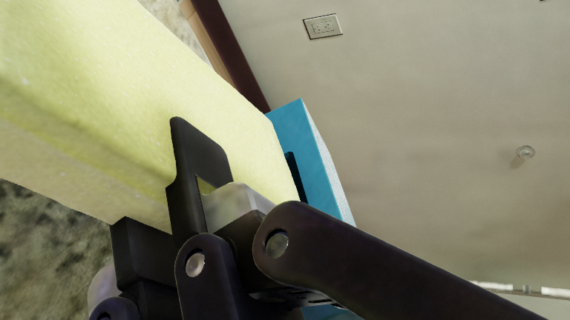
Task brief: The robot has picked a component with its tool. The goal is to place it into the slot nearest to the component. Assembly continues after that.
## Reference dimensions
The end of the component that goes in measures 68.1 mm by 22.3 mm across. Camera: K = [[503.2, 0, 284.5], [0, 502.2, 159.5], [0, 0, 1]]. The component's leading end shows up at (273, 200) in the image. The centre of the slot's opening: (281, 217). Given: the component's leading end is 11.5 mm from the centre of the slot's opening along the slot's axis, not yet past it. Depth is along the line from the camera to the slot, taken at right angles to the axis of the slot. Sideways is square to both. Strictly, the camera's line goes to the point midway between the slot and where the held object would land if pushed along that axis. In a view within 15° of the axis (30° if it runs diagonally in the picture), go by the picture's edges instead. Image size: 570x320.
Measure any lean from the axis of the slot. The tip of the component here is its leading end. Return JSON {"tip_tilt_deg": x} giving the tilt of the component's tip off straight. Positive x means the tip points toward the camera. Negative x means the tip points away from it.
{"tip_tilt_deg": -9}
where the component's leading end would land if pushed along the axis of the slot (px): (285, 217)
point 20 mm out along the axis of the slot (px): (259, 185)
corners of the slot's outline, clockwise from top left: (245, 171), (293, 149), (329, 279), (265, 304)
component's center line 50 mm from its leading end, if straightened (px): (206, 103)
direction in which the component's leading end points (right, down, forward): [0.51, 0.42, 0.75]
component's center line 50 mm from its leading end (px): (185, 139)
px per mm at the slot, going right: 2.6

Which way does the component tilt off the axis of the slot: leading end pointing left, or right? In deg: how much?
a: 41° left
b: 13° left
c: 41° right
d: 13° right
d

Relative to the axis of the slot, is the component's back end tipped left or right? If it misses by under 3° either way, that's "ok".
left
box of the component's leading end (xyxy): [232, 122, 325, 293]

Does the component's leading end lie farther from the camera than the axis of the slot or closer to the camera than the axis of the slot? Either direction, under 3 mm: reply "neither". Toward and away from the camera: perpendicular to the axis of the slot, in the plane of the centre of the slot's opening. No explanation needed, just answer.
neither

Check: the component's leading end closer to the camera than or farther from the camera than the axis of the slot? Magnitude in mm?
closer, 1.4 mm

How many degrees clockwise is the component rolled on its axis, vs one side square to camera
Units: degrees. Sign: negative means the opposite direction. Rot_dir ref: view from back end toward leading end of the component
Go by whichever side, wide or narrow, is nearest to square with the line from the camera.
+31

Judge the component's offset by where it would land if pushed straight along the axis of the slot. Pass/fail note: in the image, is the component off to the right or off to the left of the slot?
Off to the right
